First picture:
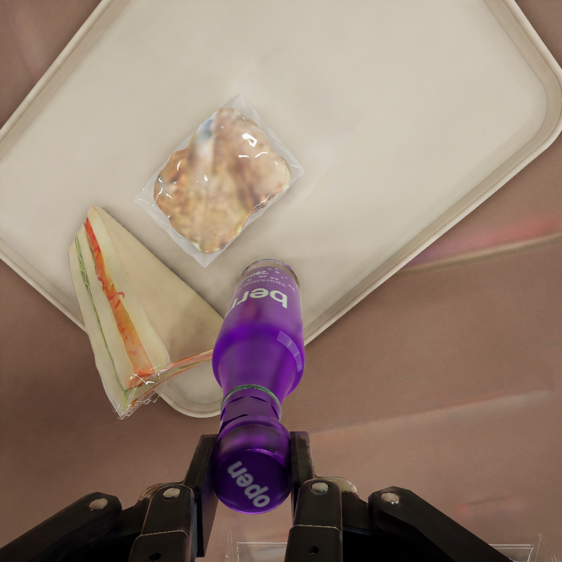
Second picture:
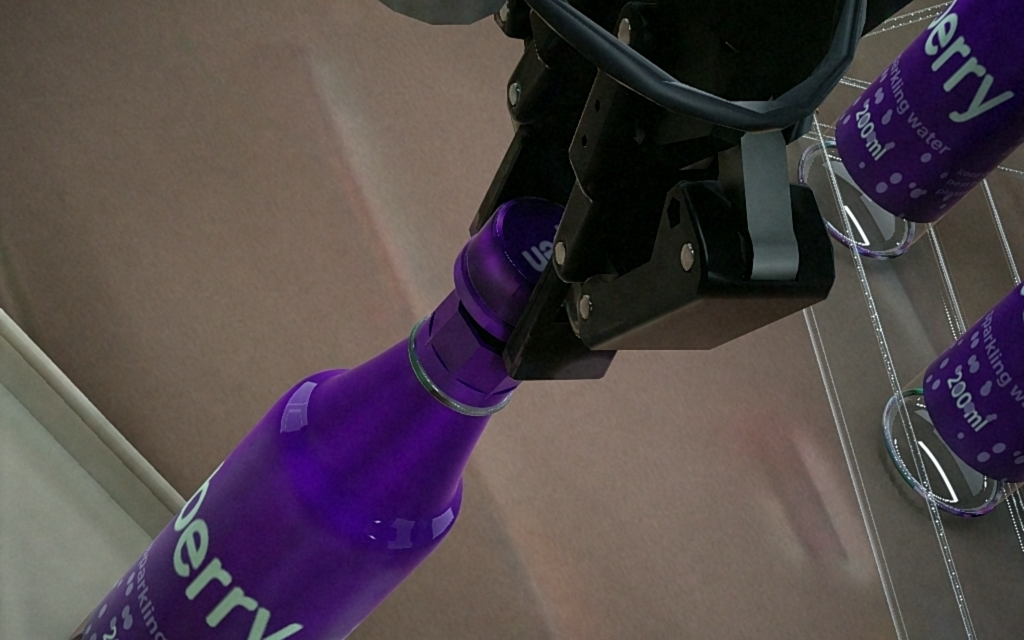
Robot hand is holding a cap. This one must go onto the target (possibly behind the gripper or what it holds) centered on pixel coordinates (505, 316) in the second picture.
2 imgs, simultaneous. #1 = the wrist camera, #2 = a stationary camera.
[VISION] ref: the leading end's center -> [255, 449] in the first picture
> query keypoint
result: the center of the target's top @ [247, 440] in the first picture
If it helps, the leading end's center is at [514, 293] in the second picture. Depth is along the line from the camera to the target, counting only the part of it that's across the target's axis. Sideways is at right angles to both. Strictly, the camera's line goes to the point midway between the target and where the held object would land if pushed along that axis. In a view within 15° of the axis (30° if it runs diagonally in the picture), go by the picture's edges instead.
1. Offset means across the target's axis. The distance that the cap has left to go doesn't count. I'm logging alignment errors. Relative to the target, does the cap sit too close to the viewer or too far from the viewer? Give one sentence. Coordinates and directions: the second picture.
It sits too far from the viewer.
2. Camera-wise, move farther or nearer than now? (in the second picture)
Nearer
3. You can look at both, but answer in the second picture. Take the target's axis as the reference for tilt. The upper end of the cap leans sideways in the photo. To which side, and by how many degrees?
Left, 3°
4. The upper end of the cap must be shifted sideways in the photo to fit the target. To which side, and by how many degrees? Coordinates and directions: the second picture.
Right, 3°
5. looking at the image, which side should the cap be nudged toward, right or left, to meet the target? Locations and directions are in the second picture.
right
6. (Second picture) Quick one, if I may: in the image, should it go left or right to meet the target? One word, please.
right
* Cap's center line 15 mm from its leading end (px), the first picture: [252, 477]
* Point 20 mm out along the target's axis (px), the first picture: [241, 480]
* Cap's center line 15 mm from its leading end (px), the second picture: [548, 252]
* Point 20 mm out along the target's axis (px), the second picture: [555, 264]
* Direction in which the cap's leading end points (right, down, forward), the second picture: [-0.48, 0.57, 0.67]
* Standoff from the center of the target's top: 4.0 mm
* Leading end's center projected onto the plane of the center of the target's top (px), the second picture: [504, 304]
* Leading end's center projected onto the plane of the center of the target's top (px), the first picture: [255, 441]
